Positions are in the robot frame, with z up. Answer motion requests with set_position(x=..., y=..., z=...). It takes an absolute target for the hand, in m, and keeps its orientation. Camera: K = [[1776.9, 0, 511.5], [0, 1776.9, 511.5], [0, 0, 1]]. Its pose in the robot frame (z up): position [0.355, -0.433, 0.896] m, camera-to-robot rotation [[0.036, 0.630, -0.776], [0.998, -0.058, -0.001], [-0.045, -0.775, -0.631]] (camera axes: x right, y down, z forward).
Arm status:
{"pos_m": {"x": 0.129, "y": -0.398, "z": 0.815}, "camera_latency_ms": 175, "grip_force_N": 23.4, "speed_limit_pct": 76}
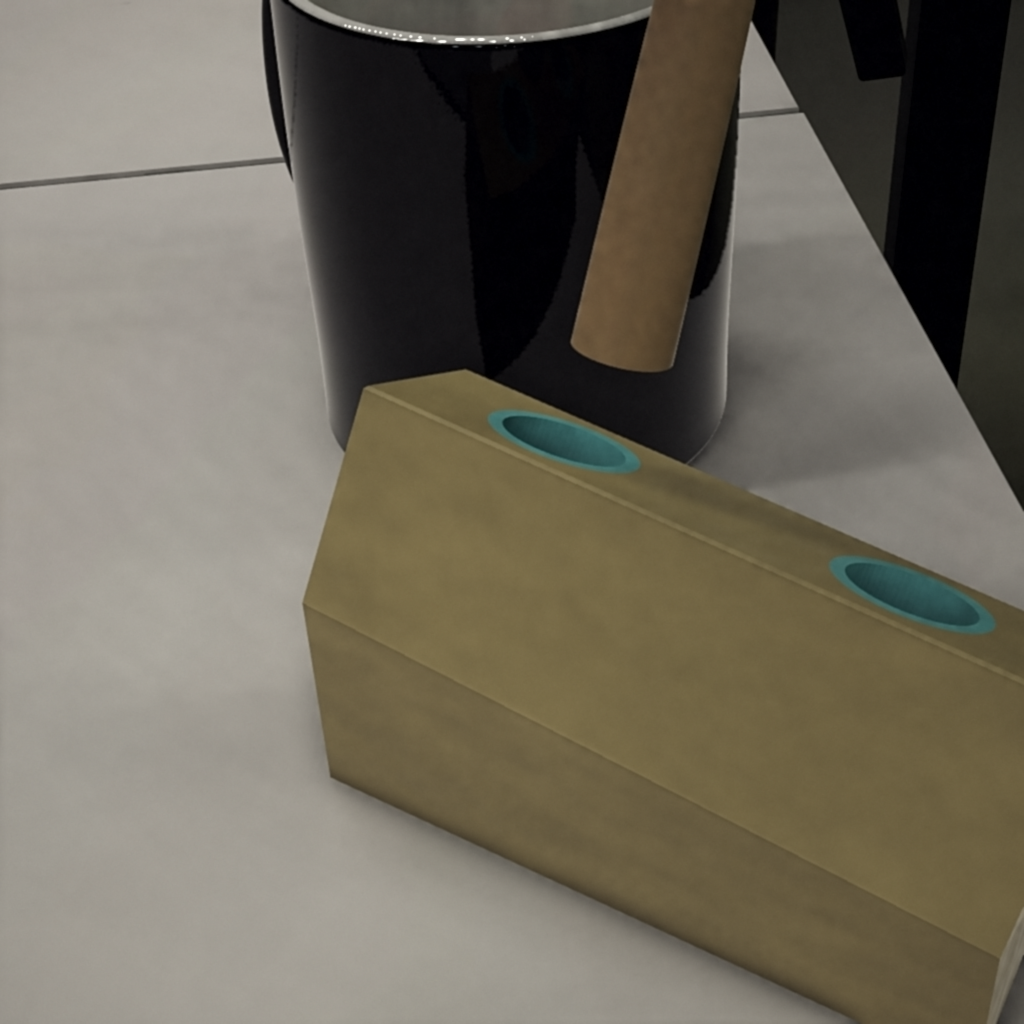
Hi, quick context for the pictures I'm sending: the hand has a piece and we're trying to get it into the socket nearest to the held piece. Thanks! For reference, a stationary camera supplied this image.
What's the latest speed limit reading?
76%
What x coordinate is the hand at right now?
0.129 m
